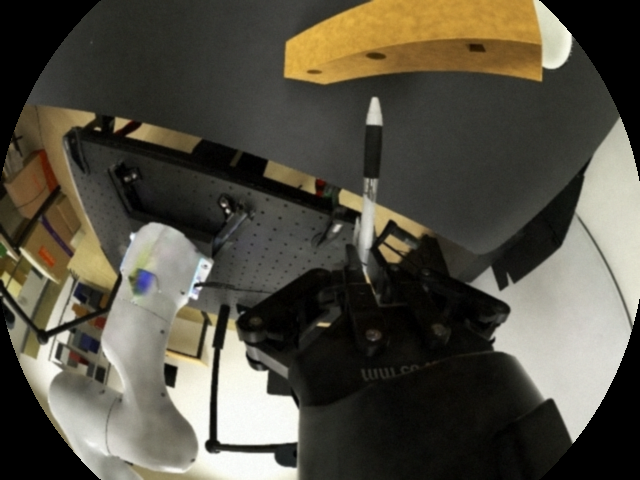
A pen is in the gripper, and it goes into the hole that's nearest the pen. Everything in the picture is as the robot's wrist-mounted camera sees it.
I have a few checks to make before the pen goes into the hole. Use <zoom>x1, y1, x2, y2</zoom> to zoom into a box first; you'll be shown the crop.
<zoom>280, 20, 430, 170</zoom>
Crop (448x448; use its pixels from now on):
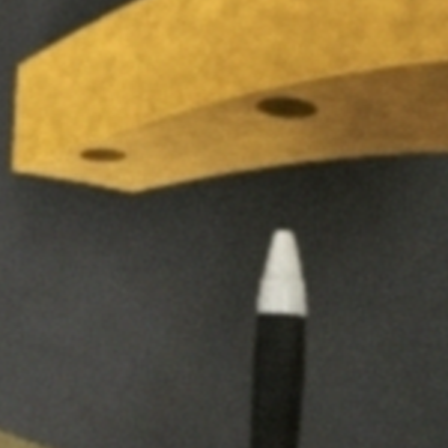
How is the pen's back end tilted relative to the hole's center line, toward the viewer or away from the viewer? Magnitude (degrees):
Away, 1 degree
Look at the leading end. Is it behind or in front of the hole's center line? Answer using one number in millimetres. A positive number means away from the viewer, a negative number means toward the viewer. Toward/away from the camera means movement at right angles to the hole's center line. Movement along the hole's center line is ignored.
9.2
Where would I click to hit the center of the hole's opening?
(286, 108)
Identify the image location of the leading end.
(283, 231)
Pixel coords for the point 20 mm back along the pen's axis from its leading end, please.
(281, 320)
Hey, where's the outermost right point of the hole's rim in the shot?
(317, 110)
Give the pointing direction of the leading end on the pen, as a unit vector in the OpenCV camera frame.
[0.01, -0.89, -0.45]
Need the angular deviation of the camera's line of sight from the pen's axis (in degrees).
80 degrees
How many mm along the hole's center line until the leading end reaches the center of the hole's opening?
26.0 mm
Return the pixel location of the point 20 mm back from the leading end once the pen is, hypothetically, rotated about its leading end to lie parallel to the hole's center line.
(279, 320)
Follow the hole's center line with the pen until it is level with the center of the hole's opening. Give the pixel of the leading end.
(287, 122)
